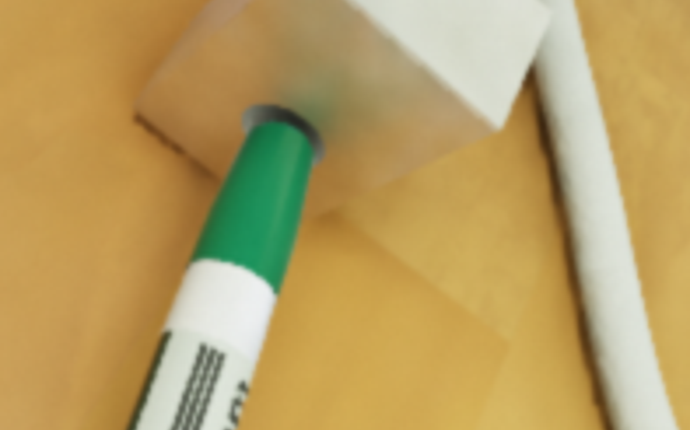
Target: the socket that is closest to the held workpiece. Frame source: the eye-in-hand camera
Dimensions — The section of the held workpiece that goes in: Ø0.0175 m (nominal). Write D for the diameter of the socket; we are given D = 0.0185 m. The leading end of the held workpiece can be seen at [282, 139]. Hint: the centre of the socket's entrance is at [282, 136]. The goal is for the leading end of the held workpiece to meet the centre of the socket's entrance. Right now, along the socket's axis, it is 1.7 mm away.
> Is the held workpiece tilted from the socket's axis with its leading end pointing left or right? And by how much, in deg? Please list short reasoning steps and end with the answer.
Leading end at [282, 139]
50 mm back along its center line: [198, 362]
If it were straight, that would be at [162, 345]
The difference has a component of 40.2 px right
At about 5.75 px/mm, that's 40.2 / 5.75 = 7.0 mm
Its back end leans asin(7.0 / 50) = 8° that way, so its leading end points left
=> left, 8°
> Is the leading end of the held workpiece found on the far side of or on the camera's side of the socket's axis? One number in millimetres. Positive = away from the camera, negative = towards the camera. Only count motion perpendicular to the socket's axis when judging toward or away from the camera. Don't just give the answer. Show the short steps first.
Leading end at [282, 139], socket at [282, 136]
Gap along the axis ≈ 1.7 mm
Pushed straight in, it lands at [286, 133]
Its miss has a component of 4.8 px towards the camera
Scale that way ≈ 2.81 px/mm
Offset = 4.8 / 2.81 = 1.7 mm
=> -1.7
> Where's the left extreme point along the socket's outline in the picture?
[242, 113]
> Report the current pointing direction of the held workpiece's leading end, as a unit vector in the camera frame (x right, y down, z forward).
[0.32, -0.80, 0.50]
